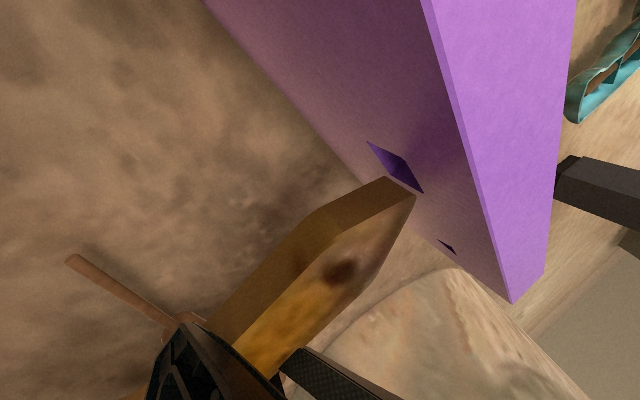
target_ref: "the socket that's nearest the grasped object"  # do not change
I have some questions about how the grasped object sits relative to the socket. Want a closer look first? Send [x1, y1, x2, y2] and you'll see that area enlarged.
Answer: [260, 60, 520, 320]
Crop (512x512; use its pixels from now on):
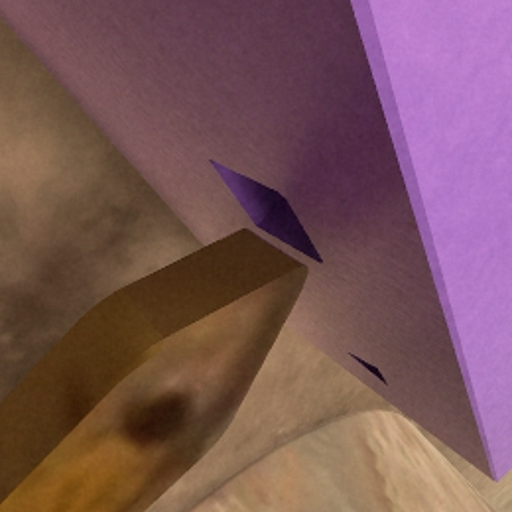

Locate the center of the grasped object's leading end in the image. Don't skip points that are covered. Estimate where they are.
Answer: [278, 248]

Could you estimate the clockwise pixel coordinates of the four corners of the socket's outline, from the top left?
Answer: [208, 158], [283, 194], [326, 266], [256, 226]

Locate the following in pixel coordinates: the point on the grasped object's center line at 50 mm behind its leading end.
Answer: [58, 474]

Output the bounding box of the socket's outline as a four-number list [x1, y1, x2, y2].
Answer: [208, 158, 326, 266]

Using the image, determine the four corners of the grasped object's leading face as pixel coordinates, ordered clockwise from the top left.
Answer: [245, 223], [307, 262], [315, 275], [254, 235]

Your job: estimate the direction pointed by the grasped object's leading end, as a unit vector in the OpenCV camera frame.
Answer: [0.68, -0.73, -0.08]

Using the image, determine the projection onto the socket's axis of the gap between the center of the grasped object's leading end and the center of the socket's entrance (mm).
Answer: 2.6 mm

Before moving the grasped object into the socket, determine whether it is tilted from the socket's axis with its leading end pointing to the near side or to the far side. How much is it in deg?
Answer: near side, 1.6 deg

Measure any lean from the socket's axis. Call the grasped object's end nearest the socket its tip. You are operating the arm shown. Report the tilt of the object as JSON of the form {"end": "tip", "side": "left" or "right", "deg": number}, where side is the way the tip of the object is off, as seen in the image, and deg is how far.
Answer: {"end": "tip", "side": "right", "deg": 1.5}

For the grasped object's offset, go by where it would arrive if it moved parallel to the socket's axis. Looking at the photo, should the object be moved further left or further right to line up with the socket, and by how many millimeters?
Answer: Further left, 4.8 mm

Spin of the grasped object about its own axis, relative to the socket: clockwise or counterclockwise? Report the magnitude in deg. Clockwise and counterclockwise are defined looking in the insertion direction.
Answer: counterclockwise, 1.5 deg

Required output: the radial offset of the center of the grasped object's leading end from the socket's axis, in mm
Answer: 5.0 mm
